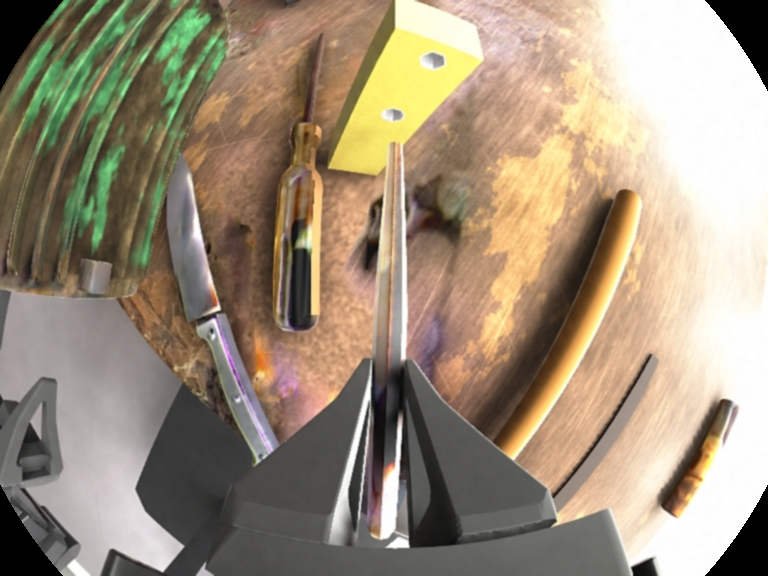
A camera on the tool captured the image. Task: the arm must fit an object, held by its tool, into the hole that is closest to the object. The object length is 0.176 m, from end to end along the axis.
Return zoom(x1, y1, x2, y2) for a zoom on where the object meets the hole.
zoom(330, 70, 490, 230)
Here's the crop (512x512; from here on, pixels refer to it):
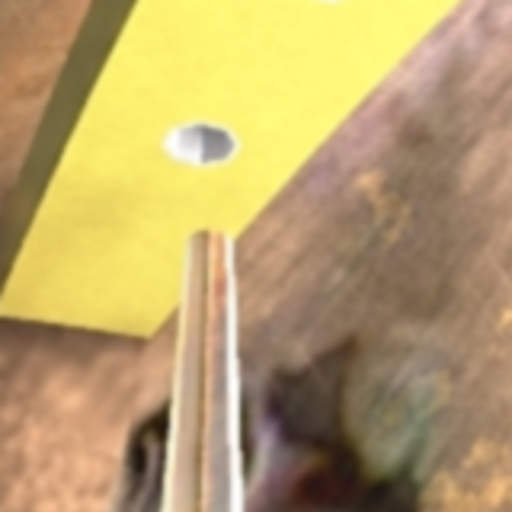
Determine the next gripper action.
Move the object 2 mm left and 3 mm away from the camera. Then guide it straight in.
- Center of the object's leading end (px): (209, 240)
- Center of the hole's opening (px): (201, 144)
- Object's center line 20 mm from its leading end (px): (205, 375)
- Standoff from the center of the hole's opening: 18 mm
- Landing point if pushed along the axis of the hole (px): (211, 134)
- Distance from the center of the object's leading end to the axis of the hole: 3 mm
